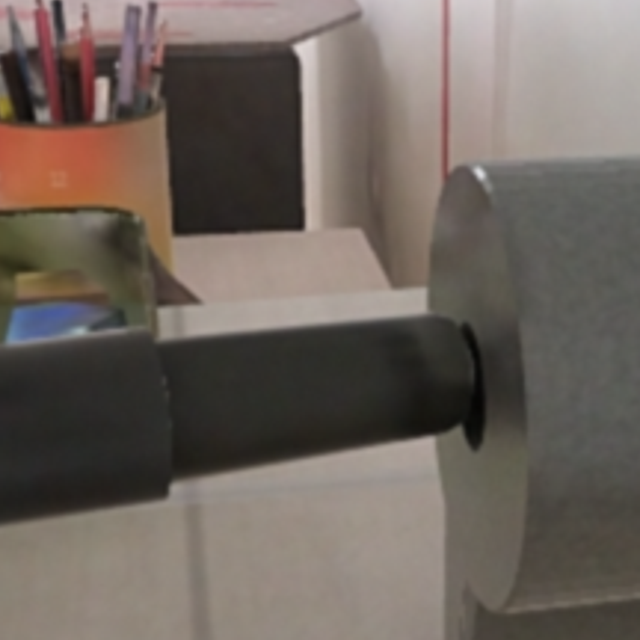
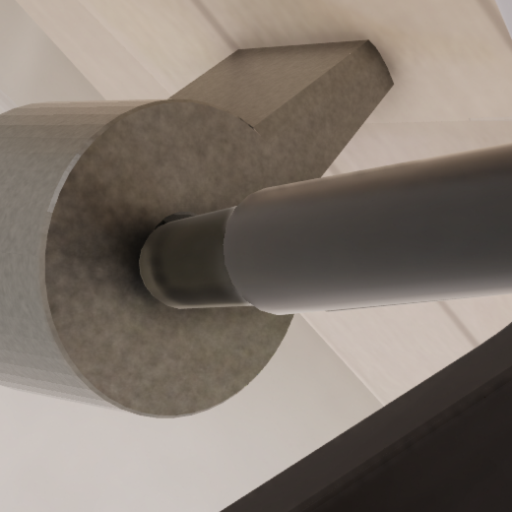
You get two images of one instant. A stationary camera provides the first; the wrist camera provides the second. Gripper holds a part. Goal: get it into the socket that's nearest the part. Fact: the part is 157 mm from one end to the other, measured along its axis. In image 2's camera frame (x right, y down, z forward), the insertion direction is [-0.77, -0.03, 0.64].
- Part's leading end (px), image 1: [460, 368]
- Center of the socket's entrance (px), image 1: [469, 386]
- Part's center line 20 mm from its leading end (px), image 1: [275, 395]
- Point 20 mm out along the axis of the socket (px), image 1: [281, 400]
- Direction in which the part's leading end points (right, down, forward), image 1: [0.90, -0.12, 0.42]
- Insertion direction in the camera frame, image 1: [0.97, -0.06, 0.22]
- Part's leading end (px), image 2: [172, 266]
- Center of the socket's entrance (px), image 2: [185, 258]
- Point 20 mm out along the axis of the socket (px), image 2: [271, 266]
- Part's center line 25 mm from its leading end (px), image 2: [254, 255]
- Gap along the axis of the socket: 2 mm
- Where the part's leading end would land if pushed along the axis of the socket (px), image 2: [165, 266]
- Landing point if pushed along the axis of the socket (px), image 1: [474, 367]
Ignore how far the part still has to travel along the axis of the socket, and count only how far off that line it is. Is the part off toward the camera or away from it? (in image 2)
toward
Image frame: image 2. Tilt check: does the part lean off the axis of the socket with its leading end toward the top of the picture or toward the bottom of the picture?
Down
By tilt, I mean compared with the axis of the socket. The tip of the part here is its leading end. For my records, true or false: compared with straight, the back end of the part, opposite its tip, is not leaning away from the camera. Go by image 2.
True
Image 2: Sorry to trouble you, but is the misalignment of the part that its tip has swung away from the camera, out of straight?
Yes
